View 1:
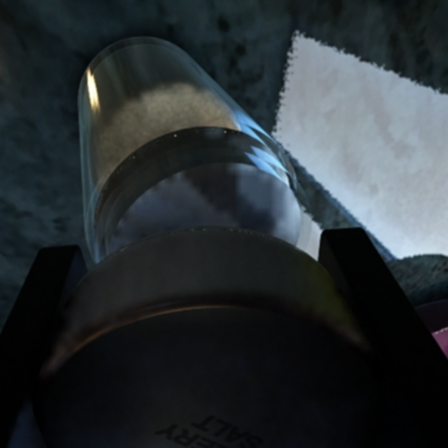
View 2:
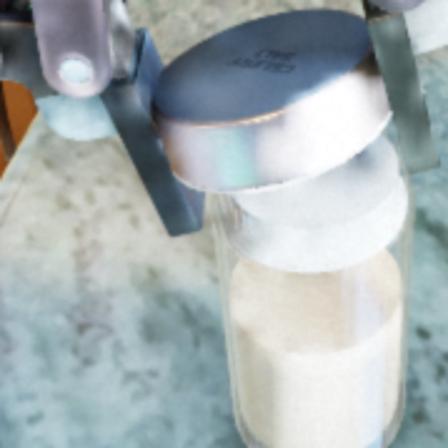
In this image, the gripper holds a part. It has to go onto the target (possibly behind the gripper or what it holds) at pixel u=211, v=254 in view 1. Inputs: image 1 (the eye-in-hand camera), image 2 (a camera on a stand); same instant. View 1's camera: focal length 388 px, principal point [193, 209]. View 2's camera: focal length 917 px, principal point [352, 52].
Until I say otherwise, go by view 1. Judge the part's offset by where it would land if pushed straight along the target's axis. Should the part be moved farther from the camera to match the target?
No
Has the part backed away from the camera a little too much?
Yes
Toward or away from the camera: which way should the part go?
Toward the camera
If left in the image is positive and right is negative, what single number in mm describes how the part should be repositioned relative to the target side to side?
-7 mm
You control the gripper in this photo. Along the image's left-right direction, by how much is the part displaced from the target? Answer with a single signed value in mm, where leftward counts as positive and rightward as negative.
+7 mm
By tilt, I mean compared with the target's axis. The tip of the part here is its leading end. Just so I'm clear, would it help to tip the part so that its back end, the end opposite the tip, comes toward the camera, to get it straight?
No
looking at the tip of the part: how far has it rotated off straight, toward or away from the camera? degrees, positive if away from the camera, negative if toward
+11°
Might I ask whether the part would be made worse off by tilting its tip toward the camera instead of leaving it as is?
No
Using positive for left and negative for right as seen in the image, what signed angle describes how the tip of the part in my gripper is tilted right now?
-11°
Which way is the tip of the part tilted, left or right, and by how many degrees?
Right, 11 degrees
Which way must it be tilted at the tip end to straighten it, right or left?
left
